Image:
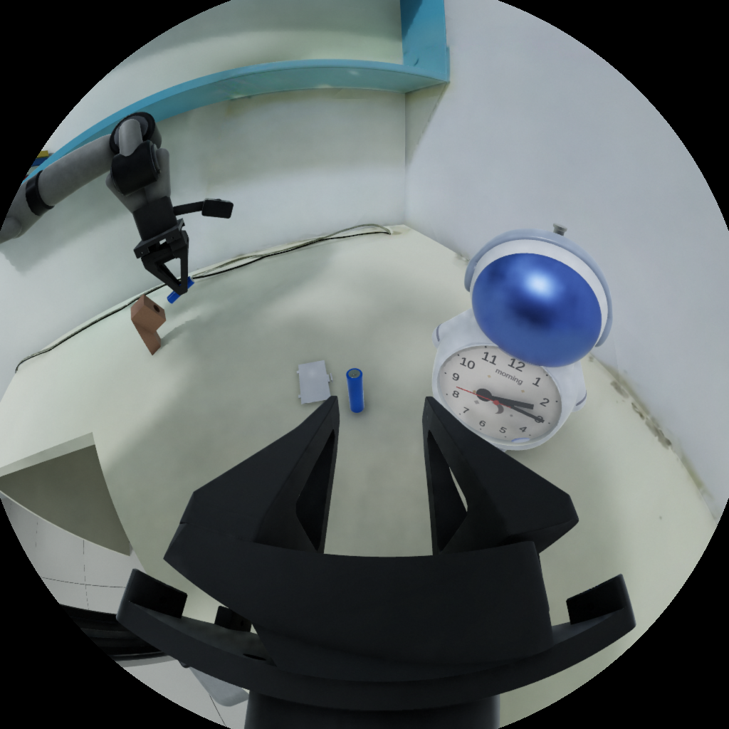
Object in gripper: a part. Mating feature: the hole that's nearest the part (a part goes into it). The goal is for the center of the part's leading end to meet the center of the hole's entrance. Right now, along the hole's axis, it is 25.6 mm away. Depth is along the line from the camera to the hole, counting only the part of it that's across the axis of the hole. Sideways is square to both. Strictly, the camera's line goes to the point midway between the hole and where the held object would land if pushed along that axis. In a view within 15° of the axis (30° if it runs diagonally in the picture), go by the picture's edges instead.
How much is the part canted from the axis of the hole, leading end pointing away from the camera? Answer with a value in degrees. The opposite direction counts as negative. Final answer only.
0
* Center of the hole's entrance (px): (156, 308)
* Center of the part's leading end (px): (169, 300)
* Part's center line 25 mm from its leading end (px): (180, 289)
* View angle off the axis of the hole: 67°
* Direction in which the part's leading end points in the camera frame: [-0.79, 0.60, -0.09]
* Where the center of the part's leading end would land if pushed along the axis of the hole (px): (158, 311)
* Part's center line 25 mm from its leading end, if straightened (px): (180, 290)
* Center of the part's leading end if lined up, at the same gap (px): (167, 297)
